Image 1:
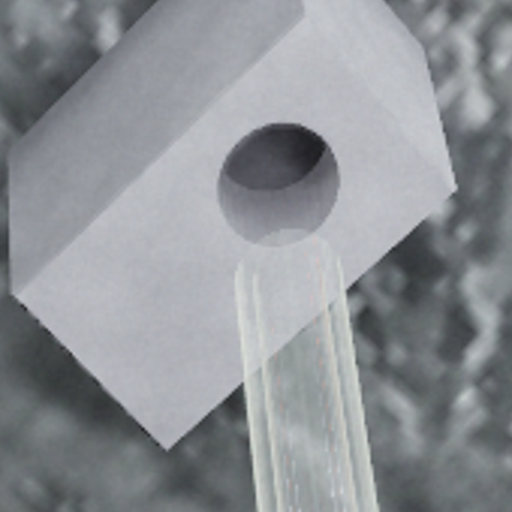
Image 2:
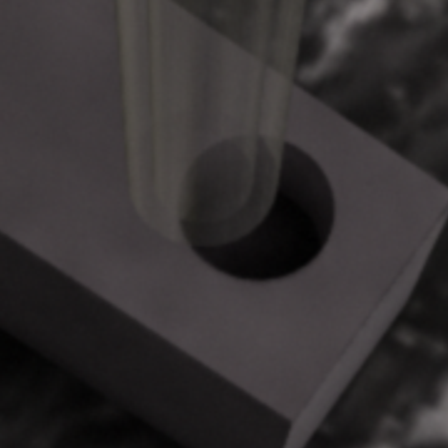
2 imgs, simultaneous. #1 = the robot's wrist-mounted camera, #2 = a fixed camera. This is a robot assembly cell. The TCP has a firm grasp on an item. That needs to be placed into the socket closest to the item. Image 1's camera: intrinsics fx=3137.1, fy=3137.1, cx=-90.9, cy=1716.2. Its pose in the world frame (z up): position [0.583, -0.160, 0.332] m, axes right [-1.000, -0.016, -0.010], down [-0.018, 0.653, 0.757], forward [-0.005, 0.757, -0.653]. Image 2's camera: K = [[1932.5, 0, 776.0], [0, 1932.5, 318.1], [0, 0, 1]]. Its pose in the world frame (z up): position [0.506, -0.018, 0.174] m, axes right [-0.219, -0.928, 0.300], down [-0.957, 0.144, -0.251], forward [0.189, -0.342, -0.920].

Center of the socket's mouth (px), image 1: (278, 185)
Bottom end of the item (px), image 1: (288, 282)
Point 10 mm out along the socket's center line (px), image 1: (285, 233)
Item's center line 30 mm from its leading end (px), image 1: (309, 447)
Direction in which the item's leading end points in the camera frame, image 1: [0.02, -0.77, 0.64]
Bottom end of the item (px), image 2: (203, 177)
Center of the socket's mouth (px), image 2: (256, 206)
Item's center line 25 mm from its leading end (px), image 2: (208, 34)
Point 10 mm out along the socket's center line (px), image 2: (264, 163)
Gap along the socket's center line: 10.4 mm
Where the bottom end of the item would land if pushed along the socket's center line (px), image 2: (199, 222)
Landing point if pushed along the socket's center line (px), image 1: (280, 232)

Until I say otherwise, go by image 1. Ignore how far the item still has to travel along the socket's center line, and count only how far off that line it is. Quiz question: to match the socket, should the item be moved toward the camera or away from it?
Toward it

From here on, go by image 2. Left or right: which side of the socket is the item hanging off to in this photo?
left

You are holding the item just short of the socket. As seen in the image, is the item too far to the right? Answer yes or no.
No
